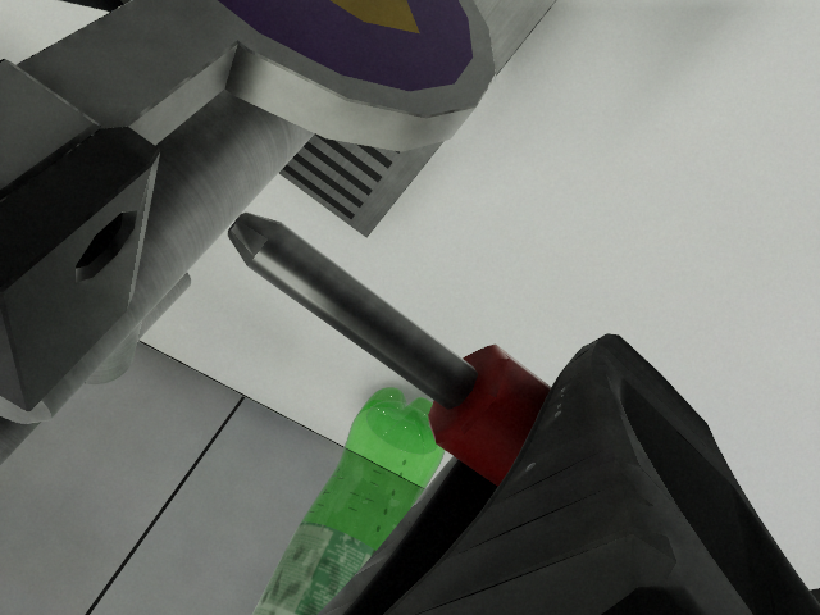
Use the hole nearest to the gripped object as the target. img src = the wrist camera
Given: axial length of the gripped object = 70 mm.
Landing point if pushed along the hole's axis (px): [160, 169]
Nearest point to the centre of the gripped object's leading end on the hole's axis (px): [180, 294]
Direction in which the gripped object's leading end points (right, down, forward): [-0.77, -0.58, -0.26]
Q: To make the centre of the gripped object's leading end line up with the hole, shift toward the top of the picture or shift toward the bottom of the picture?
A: Down
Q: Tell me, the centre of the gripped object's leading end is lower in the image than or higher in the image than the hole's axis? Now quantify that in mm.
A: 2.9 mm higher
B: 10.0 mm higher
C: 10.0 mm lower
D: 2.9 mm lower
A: B
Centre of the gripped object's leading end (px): [234, 222]
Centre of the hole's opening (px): [104, 243]
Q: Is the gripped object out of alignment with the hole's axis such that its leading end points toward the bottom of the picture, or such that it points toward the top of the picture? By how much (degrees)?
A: Up, 1 degree
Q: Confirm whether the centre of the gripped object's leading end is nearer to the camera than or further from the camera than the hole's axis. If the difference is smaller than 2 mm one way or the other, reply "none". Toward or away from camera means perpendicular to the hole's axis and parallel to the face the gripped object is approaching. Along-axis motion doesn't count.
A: none
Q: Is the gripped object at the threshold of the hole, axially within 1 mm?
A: No
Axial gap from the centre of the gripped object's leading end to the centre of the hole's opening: 9.5 mm
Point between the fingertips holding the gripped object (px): [581, 425]
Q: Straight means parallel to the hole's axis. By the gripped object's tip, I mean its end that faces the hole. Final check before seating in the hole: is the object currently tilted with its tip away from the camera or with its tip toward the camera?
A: It is tilted with its tip 5° toward the camera.
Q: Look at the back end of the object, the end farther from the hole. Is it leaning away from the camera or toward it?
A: Away
